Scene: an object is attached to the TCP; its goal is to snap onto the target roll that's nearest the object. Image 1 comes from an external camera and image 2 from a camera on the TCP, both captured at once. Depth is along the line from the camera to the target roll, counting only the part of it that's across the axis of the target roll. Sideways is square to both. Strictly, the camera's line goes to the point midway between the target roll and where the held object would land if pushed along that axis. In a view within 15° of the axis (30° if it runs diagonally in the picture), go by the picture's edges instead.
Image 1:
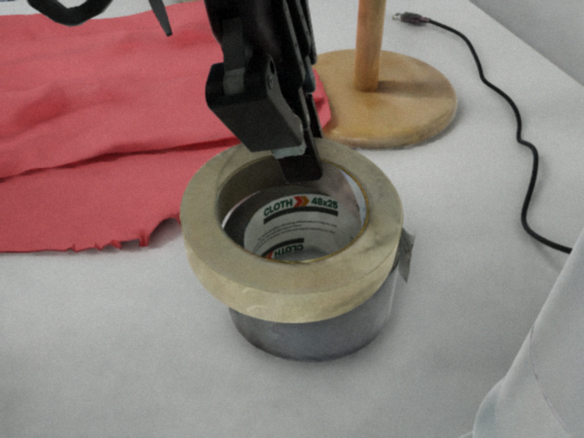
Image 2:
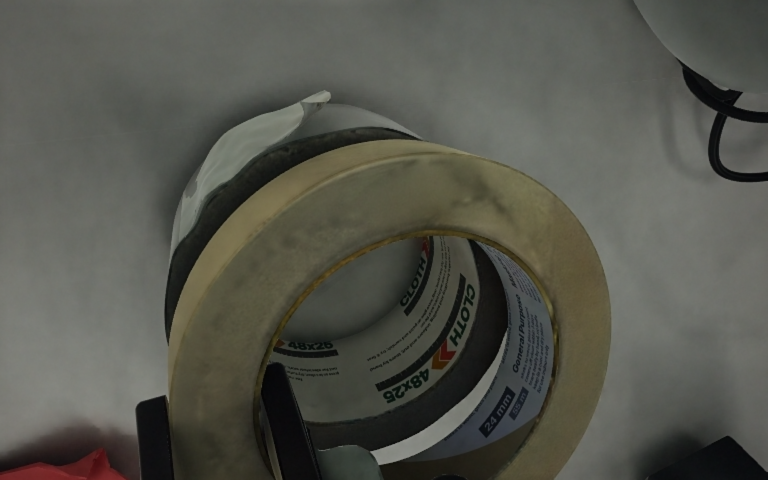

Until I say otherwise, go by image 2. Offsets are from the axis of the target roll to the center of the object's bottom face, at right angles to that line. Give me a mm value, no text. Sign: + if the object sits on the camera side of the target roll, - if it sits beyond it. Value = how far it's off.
-12
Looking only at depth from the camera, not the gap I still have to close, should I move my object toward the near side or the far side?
Toward the near side.
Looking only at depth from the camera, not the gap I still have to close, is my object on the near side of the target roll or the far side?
It's on the far side.
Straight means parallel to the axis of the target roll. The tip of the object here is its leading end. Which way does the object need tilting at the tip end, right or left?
Right
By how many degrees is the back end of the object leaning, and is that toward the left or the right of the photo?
5°, toward the right.
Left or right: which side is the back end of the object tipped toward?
Right
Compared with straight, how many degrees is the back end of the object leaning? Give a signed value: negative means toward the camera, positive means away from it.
-2°
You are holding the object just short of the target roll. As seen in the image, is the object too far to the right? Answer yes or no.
Yes
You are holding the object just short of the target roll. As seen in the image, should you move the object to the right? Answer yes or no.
No
